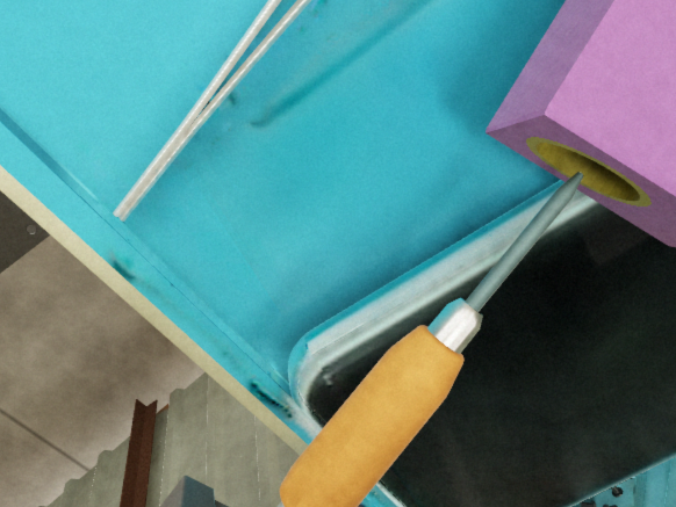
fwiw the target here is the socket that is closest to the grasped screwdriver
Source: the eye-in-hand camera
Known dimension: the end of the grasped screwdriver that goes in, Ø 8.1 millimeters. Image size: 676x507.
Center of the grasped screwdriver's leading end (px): (582, 172)
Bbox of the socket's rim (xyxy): [536, 142, 640, 201]
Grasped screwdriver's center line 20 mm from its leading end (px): (470, 307)
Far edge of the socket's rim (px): (580, 181)
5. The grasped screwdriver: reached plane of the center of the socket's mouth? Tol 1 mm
Yes
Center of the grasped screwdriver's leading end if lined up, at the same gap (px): (585, 174)
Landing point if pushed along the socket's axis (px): (583, 170)
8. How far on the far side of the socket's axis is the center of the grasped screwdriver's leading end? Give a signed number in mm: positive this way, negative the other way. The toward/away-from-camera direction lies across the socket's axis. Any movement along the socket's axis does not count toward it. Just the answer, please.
-0.1
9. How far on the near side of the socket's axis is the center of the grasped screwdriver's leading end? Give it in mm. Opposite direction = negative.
+0.1
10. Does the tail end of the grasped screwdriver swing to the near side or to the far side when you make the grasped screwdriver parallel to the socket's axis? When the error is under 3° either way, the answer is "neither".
neither
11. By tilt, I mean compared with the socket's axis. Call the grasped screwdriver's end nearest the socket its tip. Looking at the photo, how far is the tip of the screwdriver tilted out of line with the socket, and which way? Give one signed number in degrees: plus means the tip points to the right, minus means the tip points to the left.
7°
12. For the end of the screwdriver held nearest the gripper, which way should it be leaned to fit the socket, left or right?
right
